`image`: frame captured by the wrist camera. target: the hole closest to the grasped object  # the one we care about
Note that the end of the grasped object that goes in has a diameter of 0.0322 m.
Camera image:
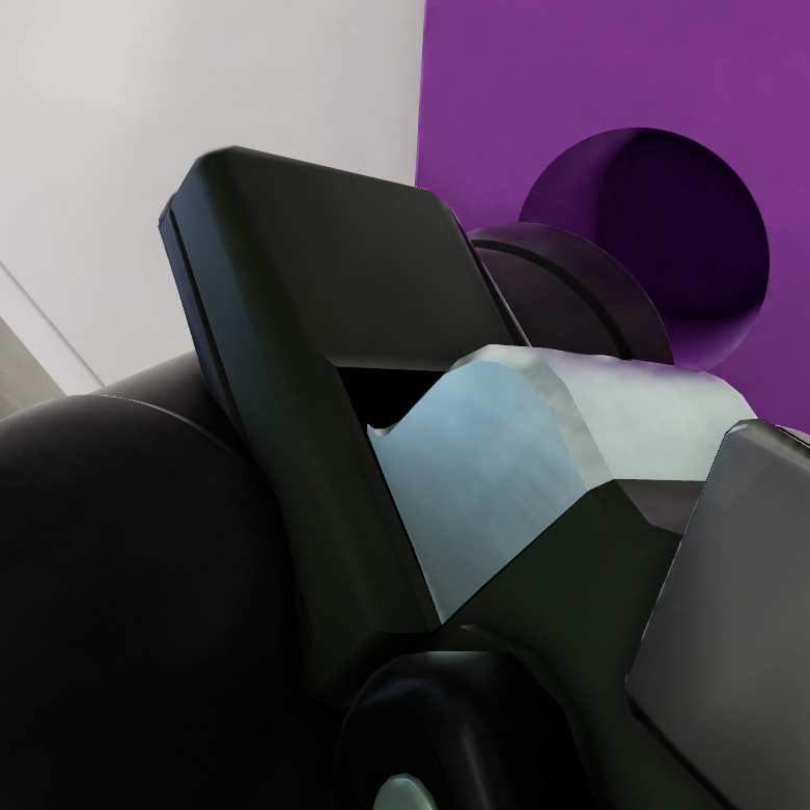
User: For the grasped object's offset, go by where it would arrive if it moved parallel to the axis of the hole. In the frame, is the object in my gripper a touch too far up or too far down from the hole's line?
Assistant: down

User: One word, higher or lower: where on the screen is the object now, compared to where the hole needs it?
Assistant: lower

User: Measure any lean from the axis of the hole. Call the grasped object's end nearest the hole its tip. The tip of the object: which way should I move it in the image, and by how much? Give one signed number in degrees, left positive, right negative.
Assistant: 4°

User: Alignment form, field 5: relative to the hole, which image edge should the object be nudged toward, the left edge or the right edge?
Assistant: Right edge

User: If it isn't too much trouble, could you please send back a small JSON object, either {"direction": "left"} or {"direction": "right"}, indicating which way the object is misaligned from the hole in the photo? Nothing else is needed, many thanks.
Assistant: {"direction": "left"}

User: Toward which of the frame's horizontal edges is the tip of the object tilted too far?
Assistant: Toward the top edge
